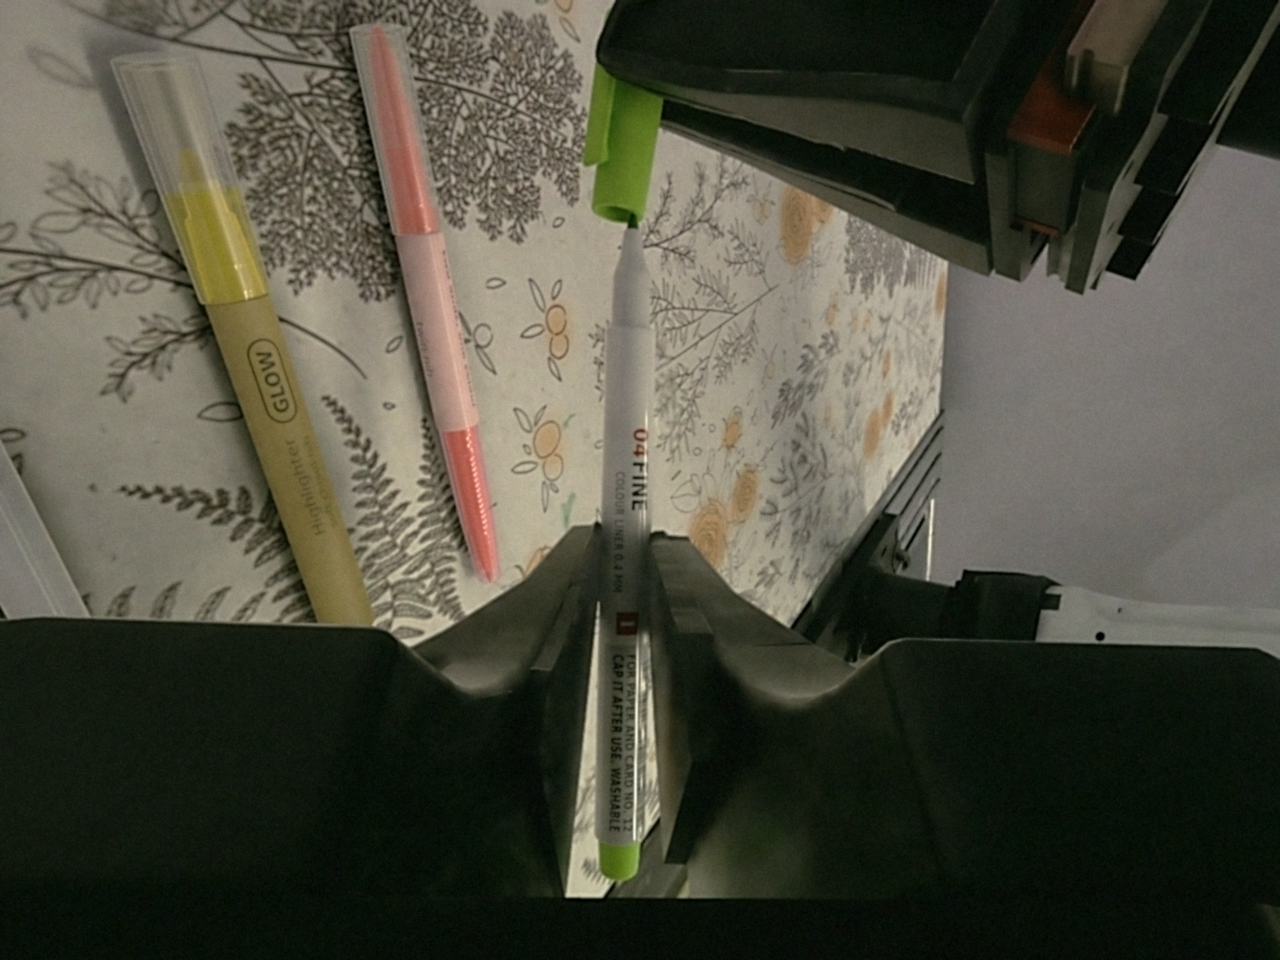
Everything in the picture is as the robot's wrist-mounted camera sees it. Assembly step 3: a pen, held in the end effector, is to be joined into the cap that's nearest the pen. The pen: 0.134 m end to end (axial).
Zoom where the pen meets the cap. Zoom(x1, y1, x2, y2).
zoom(530, 150, 730, 350)
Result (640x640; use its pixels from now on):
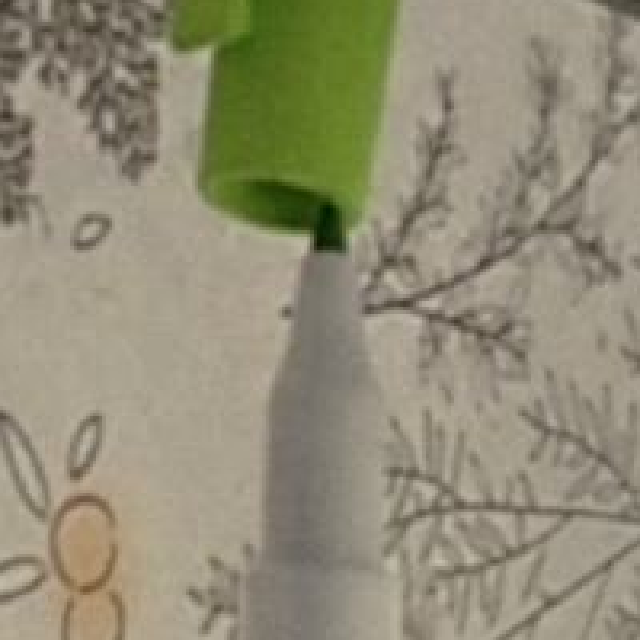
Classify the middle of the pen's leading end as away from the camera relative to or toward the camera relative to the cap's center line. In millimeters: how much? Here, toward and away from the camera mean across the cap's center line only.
3.4 mm toward
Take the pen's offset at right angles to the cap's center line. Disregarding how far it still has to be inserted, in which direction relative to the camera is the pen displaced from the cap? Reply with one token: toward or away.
toward
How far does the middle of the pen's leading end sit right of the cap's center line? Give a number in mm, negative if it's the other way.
3.1
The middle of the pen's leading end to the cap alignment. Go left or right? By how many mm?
3.1 mm left
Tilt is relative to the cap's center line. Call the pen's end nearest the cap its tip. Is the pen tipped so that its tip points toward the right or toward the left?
Its tip points toward the left.
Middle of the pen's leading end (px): x=330, y=203
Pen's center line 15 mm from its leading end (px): x=324, y=442
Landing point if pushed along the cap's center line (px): x=331, y=194
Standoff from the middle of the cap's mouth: 0.5 mm
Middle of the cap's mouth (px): x=279, y=203
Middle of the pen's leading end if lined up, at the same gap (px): x=278, y=211
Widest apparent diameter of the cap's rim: 131 px
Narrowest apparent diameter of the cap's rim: 44 px
